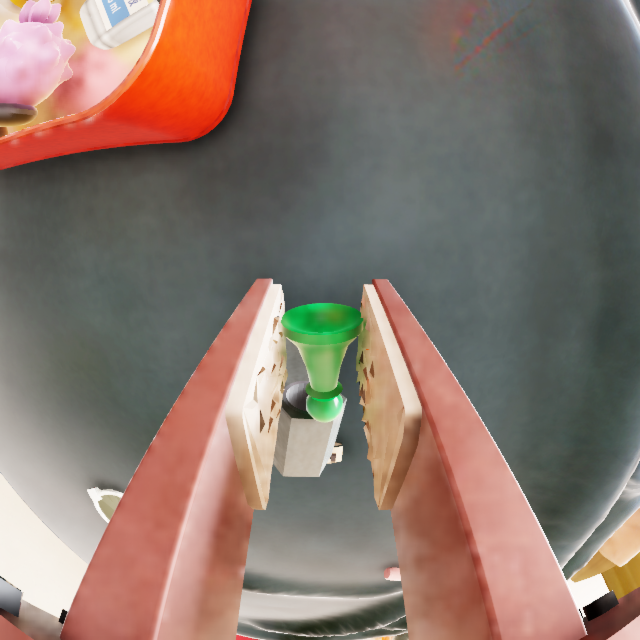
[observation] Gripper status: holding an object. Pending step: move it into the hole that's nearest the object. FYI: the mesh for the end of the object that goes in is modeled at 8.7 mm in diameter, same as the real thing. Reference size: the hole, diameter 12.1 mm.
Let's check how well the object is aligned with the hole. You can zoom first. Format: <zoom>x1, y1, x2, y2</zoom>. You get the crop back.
<zoom>250, 290, 450, 490</zoom>
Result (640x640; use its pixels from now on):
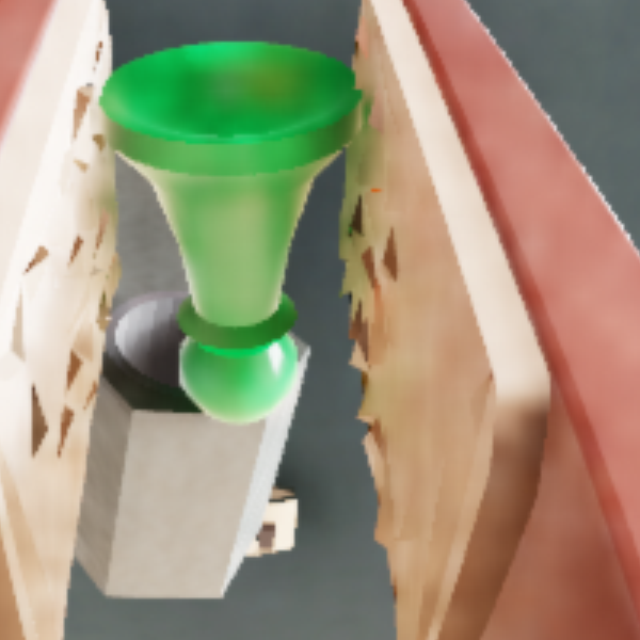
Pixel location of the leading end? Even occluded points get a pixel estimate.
(239, 406)
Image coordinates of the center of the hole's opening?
(189, 341)
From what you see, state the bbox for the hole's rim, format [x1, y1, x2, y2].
[116, 297, 262, 390]
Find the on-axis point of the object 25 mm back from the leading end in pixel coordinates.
(230, 105)
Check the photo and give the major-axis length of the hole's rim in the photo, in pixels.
148 px
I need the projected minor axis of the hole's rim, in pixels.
89 px
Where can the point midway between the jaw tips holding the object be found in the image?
(229, 125)
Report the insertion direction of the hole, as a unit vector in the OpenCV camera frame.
[-0.16, 0.90, 0.40]
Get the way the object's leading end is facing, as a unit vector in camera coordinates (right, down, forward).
[0.03, 0.92, 0.39]
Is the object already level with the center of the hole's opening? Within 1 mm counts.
yes
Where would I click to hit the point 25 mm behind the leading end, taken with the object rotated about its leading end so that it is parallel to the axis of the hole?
(305, 113)
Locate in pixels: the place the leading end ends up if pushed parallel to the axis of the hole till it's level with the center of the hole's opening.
(239, 407)
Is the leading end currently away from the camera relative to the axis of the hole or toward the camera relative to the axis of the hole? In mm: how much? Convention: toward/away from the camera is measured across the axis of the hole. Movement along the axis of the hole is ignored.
toward, 7.0 mm
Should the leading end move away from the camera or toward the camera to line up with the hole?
away
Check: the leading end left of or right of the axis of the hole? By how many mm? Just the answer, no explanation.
right, 4.9 mm
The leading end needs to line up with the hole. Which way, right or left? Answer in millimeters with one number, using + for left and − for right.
4.9
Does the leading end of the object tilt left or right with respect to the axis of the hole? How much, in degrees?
right, 11 deg
